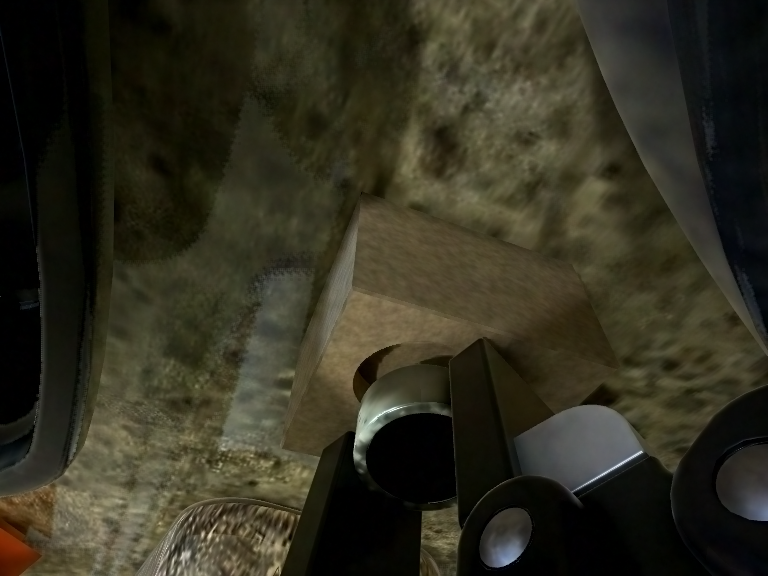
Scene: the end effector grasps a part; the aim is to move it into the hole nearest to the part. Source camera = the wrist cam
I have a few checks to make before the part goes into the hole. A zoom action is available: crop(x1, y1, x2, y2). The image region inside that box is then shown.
crop(310, 330, 530, 550)
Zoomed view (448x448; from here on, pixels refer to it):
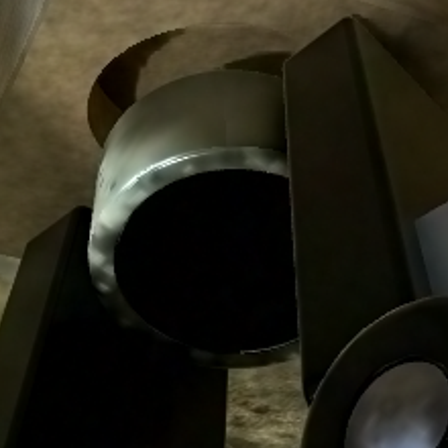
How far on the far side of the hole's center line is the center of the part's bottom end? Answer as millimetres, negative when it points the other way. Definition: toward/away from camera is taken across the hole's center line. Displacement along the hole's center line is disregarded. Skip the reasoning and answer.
3.3
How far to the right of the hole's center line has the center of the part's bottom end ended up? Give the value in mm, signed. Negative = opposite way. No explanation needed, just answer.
0.5
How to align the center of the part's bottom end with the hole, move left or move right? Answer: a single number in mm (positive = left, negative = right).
0.5
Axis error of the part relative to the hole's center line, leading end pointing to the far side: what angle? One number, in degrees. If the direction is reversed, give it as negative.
16
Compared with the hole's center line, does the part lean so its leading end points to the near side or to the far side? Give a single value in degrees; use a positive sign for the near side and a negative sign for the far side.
-16
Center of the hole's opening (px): (219,115)
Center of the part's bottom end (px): (228,178)
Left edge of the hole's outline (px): (87,120)
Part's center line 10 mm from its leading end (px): (233,258)
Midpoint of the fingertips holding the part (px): (249,202)
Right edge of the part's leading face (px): (360,173)
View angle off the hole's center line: 52°
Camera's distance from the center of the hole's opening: 9.2 cm
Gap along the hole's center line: 4.6 mm
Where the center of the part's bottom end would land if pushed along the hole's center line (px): (226,137)
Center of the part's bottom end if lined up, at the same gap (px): (221,156)
